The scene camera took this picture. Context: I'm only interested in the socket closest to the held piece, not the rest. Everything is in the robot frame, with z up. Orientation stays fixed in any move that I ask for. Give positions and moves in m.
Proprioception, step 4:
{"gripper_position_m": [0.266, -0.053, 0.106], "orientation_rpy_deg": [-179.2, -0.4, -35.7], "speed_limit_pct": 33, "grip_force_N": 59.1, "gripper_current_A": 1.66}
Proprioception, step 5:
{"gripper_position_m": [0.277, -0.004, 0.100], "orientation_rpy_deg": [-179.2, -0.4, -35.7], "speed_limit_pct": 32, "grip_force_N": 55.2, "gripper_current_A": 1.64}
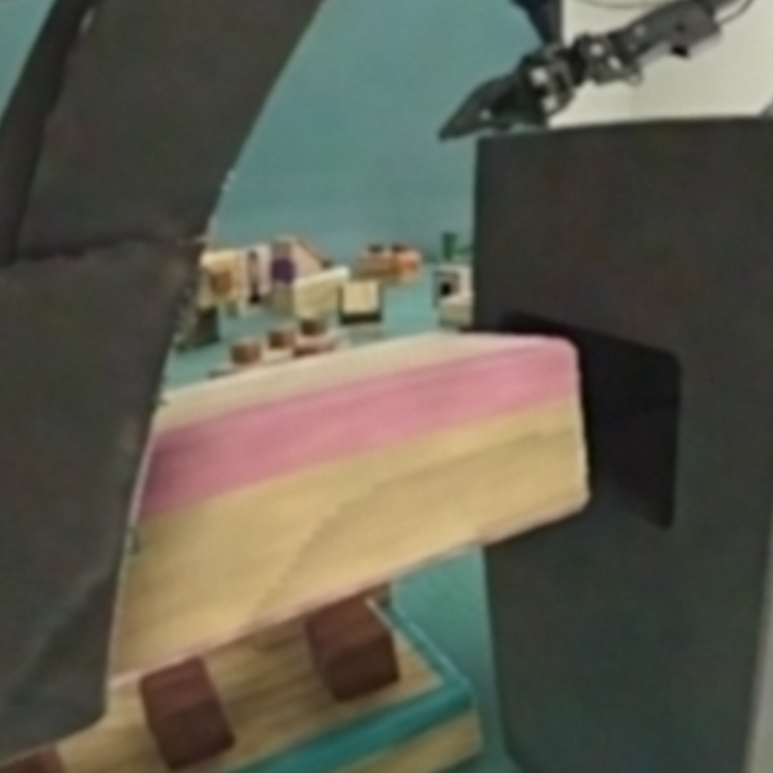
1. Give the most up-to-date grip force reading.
55.2 N

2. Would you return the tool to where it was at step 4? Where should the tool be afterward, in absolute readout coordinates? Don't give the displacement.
[0.266, -0.053, 0.106]
